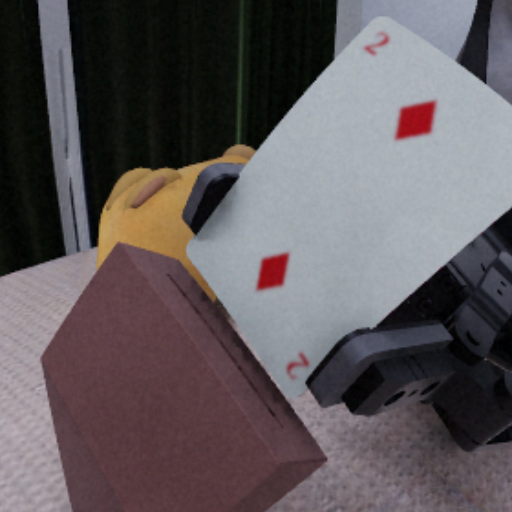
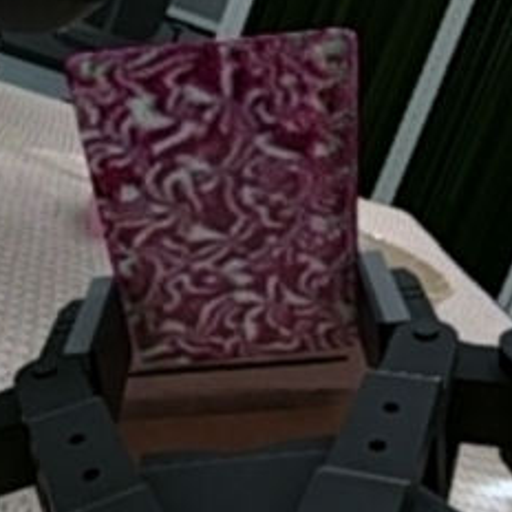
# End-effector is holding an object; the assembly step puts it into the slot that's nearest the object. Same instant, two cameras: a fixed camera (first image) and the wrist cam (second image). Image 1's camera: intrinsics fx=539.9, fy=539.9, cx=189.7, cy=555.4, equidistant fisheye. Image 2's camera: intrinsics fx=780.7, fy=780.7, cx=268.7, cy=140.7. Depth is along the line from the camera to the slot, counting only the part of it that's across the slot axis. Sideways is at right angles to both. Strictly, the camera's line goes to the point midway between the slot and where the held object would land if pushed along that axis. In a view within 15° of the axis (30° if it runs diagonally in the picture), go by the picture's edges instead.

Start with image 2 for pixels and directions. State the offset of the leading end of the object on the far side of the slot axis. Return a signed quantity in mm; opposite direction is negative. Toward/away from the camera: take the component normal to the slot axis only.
-1.6
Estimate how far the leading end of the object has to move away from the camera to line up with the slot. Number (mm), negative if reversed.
1.6
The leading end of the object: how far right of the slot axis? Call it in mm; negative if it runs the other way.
2.9
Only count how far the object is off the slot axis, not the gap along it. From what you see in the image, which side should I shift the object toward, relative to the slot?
The left
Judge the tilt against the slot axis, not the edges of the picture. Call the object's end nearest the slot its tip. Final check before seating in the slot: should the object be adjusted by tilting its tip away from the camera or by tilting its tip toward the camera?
It should be adjusted by tilting its tip 8° away from the camera.
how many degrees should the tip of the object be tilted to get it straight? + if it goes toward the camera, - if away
-8°
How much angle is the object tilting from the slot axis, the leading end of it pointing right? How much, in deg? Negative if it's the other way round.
2
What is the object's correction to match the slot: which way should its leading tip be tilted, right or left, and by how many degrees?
Left, 2 degrees
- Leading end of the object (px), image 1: [233, 319]
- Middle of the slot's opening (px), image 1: [220, 342]
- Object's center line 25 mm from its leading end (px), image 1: [292, 252]
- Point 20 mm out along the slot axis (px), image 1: [270, 289]
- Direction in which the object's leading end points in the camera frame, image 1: [-0.53, 0.43, 0.74]
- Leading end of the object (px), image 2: [247, 356]
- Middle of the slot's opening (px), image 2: [236, 366]
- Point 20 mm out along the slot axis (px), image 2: [233, 318]
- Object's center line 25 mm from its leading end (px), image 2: [238, 282]
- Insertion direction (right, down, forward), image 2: [0.02, 0.77, 0.64]
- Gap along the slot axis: 6.4 mm
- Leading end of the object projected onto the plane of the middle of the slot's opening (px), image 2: [248, 371]
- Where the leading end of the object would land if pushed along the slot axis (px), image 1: [218, 335]
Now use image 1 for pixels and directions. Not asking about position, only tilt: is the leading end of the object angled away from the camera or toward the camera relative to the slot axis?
Away
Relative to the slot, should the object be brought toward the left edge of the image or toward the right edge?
It should be brought toward the right edge.
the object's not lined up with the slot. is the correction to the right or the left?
to the right
